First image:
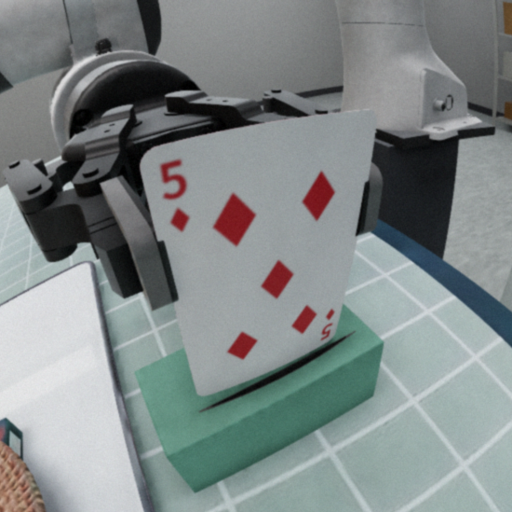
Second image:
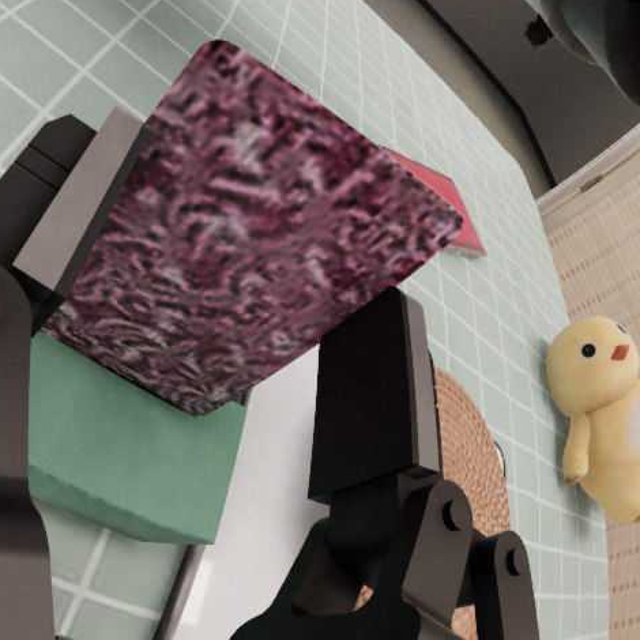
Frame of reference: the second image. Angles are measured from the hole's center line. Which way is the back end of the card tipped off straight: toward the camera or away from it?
The back end is tipped away from the camera.
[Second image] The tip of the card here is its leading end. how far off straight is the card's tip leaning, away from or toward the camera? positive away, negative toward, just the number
-3.9°
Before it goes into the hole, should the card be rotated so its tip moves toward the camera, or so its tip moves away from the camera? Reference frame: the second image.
It should be rotated so its tip moves away from the camera.
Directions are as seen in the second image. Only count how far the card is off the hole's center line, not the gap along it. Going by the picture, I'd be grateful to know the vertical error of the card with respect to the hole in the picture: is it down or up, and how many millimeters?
Down, 4.4 mm
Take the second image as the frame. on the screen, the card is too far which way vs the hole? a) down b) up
a
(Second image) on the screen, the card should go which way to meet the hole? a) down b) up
b
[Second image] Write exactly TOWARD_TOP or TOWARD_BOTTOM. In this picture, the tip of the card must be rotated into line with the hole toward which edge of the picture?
TOWARD_TOP
